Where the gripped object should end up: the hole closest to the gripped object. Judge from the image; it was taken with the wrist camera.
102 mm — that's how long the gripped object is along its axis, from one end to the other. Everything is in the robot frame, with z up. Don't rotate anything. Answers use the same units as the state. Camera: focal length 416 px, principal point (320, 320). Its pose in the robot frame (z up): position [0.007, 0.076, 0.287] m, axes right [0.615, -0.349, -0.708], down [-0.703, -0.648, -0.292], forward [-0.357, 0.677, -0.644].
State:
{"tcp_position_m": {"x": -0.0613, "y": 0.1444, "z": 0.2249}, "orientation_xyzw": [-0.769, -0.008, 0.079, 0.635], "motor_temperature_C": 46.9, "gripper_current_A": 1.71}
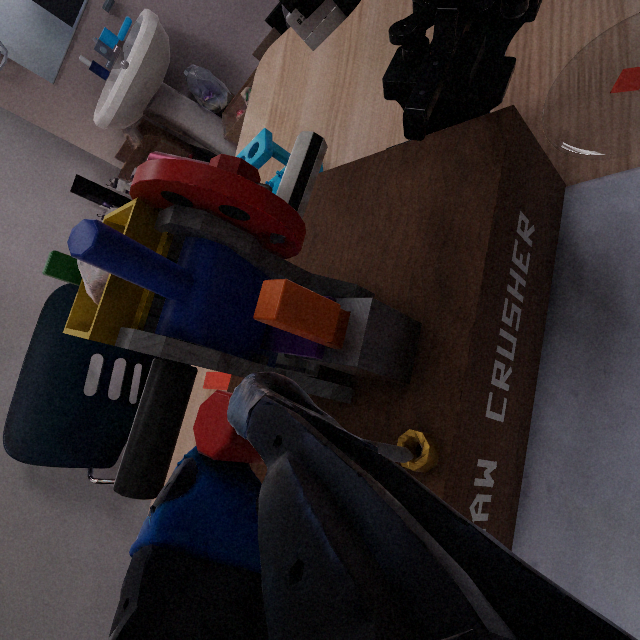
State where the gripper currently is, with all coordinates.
{"x": -0.0613, "y": 0.1444, "z": 0.2249}
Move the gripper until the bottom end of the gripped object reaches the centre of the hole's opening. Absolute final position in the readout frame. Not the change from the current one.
{"x": -0.0609, "y": 0.1476, "z": 0.2223}
